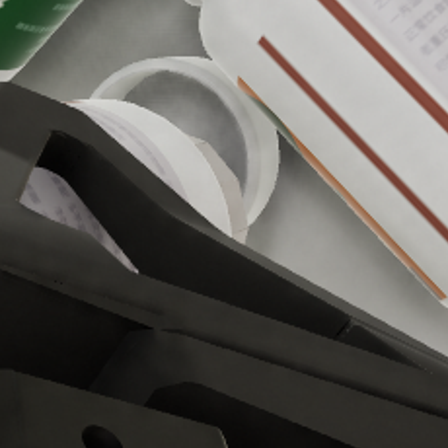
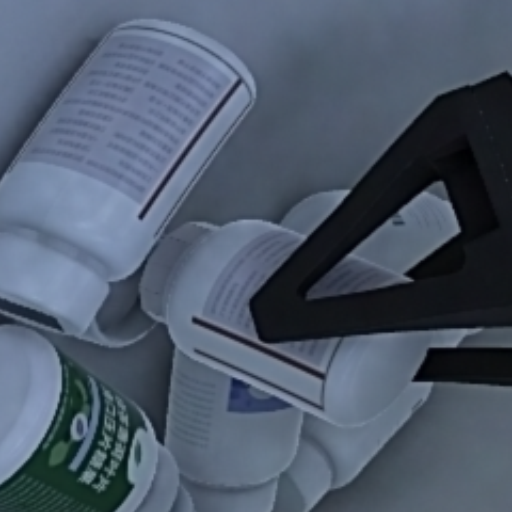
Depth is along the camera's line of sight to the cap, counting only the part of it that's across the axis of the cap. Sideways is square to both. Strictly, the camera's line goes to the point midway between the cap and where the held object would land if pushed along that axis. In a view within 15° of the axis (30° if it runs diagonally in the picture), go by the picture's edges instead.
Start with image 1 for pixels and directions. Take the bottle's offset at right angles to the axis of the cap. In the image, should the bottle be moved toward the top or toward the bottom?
Top

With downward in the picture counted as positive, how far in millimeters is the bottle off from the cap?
+10.4 mm

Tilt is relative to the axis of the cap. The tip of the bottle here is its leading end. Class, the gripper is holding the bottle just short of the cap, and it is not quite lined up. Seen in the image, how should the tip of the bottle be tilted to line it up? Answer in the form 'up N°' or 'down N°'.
up 3.6°

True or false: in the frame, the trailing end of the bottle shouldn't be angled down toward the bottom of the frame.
False

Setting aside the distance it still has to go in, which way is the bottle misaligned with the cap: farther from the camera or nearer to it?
Nearer

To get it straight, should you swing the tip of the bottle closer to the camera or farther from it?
farther

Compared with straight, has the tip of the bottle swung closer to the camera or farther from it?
closer

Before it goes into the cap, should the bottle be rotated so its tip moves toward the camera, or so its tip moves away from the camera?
It should be rotated so its tip moves away from the camera.
